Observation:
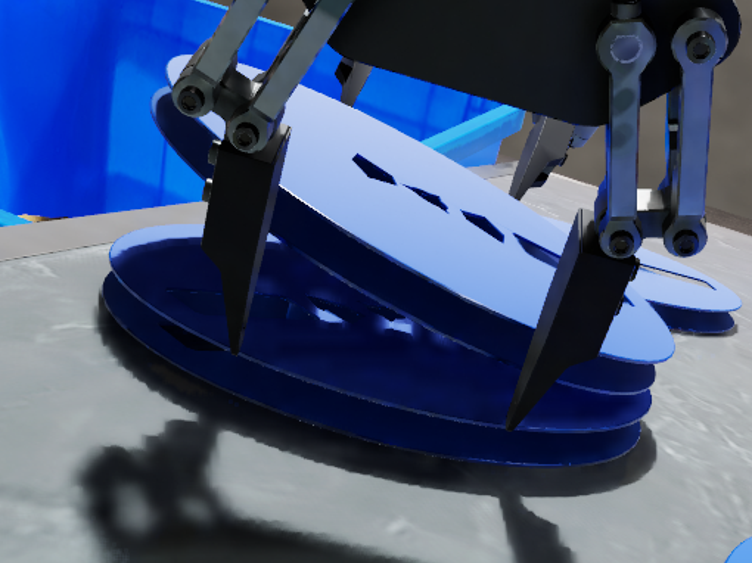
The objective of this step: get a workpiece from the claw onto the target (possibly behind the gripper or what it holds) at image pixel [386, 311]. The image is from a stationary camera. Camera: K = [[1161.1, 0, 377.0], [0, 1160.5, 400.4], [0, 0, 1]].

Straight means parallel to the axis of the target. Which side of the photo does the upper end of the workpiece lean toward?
The right.
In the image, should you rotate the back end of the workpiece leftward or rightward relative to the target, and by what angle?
Leftward, 13°
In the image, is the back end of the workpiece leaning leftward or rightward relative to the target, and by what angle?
Rightward, 13°
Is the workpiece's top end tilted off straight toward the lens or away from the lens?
Toward the lens, 3 degrees.
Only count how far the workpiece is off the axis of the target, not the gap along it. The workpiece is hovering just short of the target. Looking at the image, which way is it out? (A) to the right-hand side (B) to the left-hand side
A
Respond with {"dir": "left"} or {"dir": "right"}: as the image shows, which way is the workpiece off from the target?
{"dir": "right"}
